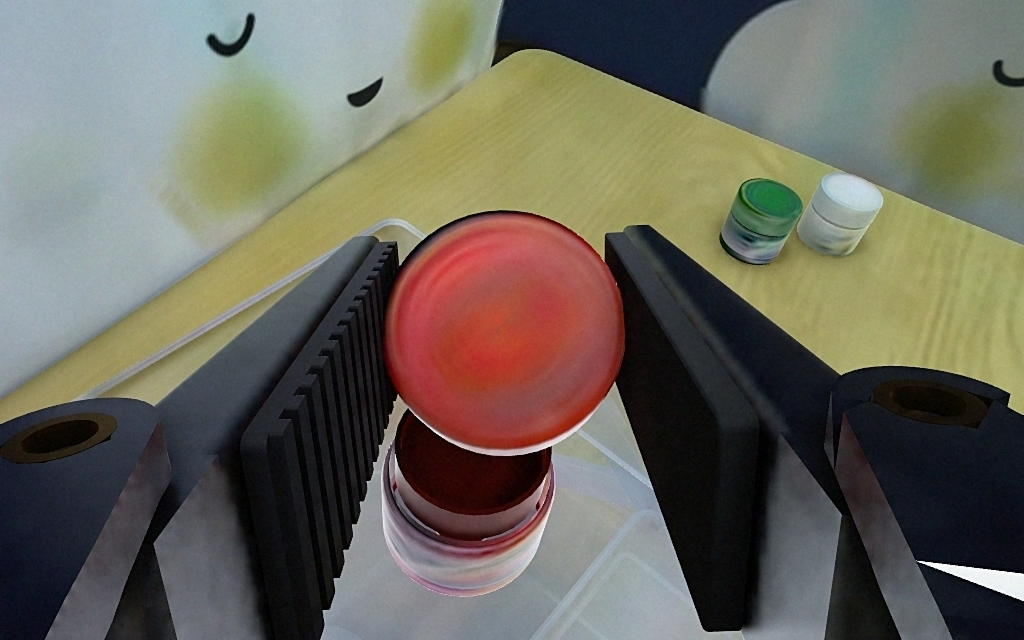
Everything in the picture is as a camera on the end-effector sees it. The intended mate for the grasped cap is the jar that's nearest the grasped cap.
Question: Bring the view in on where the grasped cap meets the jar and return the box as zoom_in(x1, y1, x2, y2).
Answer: zoom_in(190, 200, 630, 640)
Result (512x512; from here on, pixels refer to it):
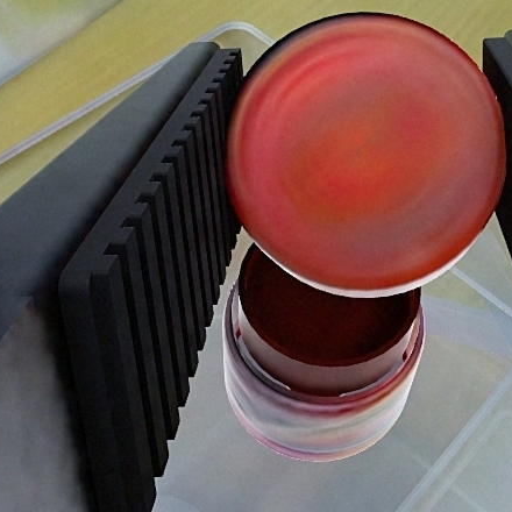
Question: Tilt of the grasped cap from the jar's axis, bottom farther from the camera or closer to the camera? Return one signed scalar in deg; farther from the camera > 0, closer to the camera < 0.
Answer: 30
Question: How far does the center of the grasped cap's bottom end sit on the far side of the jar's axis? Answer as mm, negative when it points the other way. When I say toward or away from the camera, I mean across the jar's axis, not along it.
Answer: 1
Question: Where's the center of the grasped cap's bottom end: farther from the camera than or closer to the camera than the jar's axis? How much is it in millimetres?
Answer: 1 mm farther
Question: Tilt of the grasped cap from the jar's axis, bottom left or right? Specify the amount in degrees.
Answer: 4 deg right
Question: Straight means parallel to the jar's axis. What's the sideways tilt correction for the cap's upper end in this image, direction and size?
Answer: Right, 4°
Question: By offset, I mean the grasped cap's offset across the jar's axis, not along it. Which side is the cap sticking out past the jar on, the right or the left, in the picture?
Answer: right
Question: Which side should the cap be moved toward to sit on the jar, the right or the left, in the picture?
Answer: left
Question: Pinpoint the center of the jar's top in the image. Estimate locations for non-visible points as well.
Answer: [330, 282]
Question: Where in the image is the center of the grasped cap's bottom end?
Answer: [366, 164]
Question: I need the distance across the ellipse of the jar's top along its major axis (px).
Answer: 184
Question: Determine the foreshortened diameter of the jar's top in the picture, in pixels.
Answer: 157
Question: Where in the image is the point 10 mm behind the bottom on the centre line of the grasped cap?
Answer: [364, 147]
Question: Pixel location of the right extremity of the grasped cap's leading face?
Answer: [496, 183]
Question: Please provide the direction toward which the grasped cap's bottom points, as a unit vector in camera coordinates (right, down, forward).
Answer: [0.01, 0.23, 0.97]
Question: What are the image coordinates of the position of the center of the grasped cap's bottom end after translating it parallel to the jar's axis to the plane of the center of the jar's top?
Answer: [346, 281]
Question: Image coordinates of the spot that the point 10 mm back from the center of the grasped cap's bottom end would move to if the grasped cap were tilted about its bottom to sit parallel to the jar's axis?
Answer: [375, 111]
